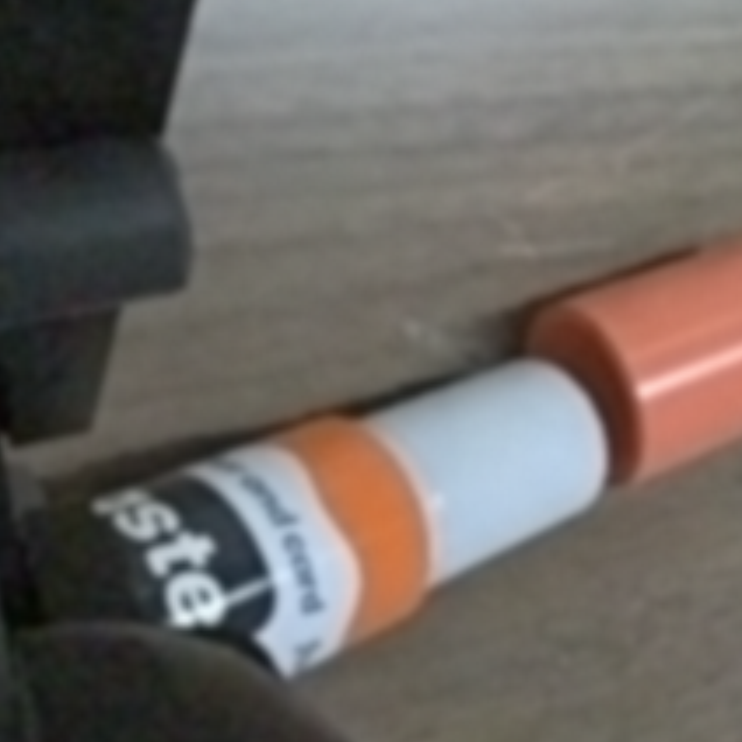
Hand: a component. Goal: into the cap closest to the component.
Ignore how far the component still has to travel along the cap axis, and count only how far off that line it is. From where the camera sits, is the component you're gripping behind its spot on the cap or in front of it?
Behind
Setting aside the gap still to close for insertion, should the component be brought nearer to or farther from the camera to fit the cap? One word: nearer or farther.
nearer
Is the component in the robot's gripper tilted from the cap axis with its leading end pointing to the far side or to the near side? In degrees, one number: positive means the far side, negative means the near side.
16
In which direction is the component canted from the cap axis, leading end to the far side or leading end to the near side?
Far side
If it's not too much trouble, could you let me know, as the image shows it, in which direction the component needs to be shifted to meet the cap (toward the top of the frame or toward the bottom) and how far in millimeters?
Toward the top of the frame, 2.9 mm
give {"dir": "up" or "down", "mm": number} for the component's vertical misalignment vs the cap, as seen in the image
{"dir": "down", "mm": 2.9}
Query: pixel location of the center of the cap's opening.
[580, 398]
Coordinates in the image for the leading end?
[542, 437]
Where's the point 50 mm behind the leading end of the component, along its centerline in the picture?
[227, 576]
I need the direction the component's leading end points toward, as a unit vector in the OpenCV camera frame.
[0.73, -0.24, 0.64]
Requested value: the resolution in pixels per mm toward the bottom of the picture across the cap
7.8
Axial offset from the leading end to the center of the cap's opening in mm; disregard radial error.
6.0 mm
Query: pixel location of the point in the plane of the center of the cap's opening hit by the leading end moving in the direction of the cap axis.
[580, 422]
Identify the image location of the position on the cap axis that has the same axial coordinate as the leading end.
[542, 413]
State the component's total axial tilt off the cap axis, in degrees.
16°
